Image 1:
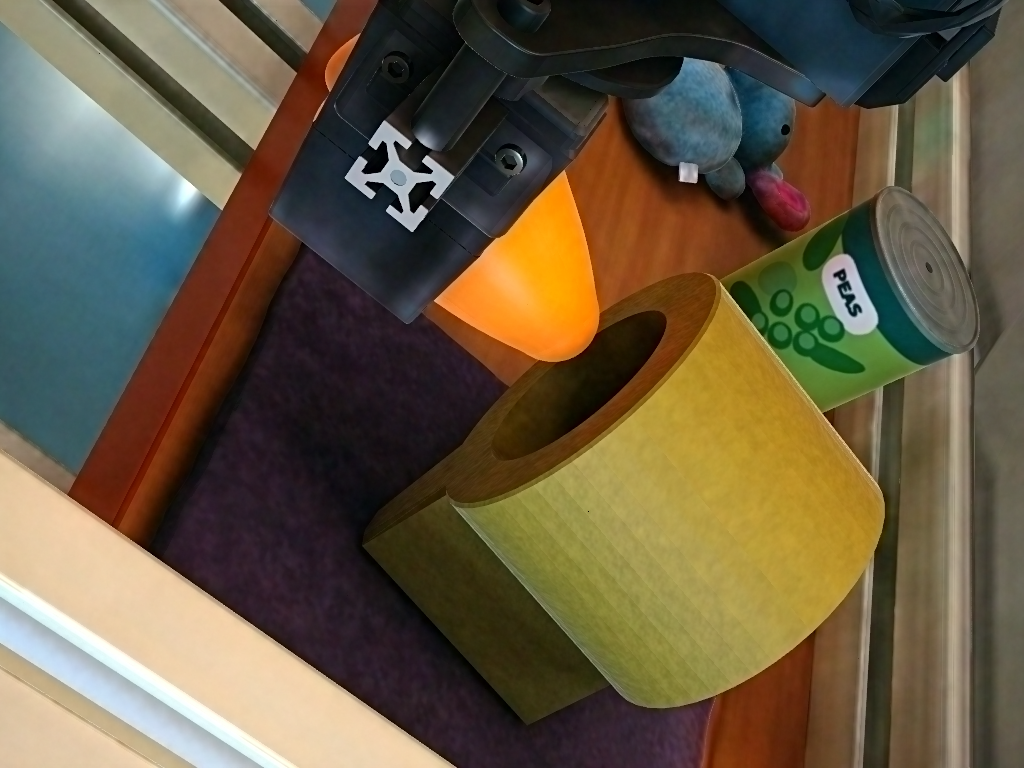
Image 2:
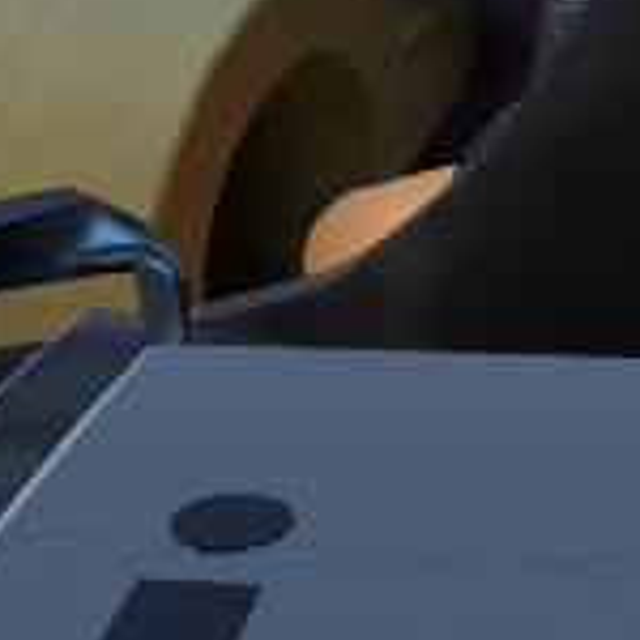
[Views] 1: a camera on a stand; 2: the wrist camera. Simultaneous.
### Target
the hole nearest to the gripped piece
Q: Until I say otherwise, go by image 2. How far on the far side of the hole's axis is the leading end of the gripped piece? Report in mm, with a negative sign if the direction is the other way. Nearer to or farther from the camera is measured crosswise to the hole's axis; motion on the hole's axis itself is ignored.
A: -4.1

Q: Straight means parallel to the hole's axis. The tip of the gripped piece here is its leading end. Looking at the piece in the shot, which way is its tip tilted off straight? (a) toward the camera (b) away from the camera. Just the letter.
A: b

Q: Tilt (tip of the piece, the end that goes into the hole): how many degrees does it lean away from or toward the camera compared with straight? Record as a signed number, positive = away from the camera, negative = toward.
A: 6°

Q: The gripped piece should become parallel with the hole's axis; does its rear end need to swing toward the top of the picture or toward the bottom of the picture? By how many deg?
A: Down, 2 degrees

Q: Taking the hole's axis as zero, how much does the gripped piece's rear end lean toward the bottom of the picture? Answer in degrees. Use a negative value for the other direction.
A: -2

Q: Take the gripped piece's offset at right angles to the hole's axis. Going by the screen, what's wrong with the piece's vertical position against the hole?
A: It's low

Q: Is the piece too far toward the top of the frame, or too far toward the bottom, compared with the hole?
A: Too far toward the bottom
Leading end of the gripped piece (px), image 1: (579, 350)
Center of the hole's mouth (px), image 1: (577, 383)
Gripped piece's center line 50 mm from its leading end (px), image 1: (386, 97)
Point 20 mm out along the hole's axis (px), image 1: (499, 290)
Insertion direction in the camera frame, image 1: [0.63, 0.74, 0.25]
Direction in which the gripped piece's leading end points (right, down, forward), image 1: [0.58, 0.73, 0.35]
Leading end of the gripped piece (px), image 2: (315, 247)
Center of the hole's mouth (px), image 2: (294, 223)
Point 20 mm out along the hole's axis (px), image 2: (473, 272)
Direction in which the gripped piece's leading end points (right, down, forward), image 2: [-0.93, -0.24, 0.29]
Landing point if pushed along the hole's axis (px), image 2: (273, 235)
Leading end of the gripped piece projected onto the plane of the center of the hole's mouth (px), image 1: (597, 372)

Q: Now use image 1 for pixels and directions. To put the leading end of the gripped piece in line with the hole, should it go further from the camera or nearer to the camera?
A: Further
